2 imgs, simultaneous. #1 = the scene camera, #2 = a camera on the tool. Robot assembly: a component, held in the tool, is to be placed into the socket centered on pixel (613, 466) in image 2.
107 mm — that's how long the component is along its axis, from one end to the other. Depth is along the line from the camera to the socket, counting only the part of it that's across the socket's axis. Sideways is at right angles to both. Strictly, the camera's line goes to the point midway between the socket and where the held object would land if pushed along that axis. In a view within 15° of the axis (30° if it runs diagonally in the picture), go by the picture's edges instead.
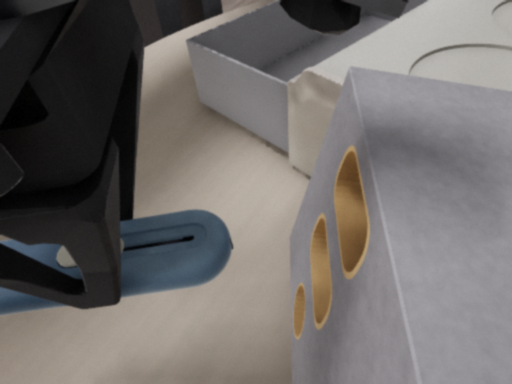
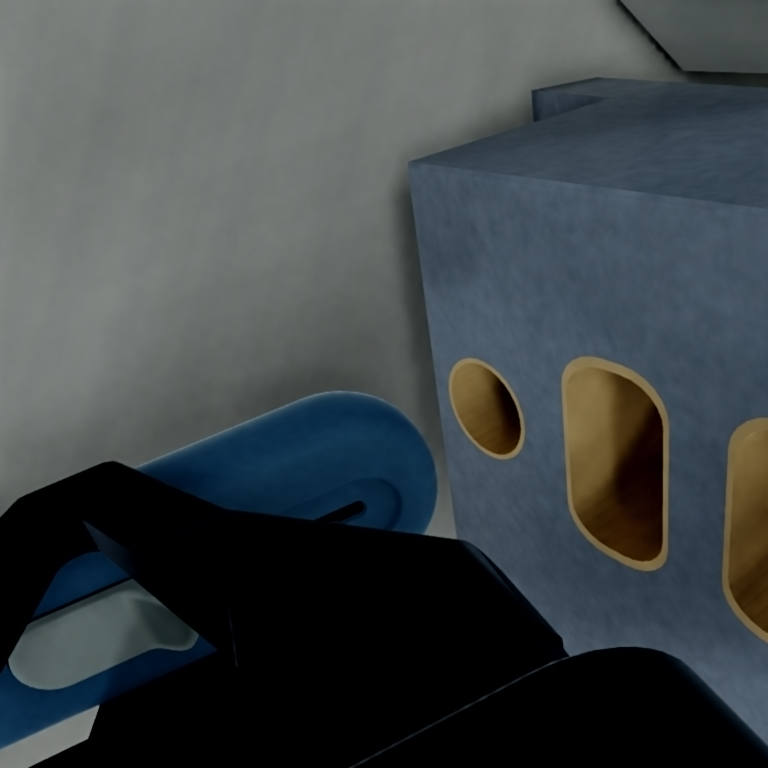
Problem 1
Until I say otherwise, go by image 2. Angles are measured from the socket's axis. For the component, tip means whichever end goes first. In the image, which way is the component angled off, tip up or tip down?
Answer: Tip down
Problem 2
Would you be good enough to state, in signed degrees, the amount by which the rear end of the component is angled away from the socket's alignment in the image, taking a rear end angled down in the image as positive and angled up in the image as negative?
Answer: -6°
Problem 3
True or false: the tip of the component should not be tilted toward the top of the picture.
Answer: False
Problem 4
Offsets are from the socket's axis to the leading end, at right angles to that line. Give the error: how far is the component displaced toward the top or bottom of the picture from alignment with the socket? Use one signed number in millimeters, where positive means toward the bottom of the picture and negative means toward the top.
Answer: -16.7 mm
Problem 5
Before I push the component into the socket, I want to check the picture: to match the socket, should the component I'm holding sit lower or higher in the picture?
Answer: lower
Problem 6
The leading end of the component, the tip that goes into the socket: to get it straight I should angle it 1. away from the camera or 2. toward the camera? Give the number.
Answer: 1
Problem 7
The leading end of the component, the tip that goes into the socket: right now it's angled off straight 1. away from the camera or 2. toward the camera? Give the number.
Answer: 2
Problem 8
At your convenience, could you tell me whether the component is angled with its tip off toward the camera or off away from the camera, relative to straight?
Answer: Toward
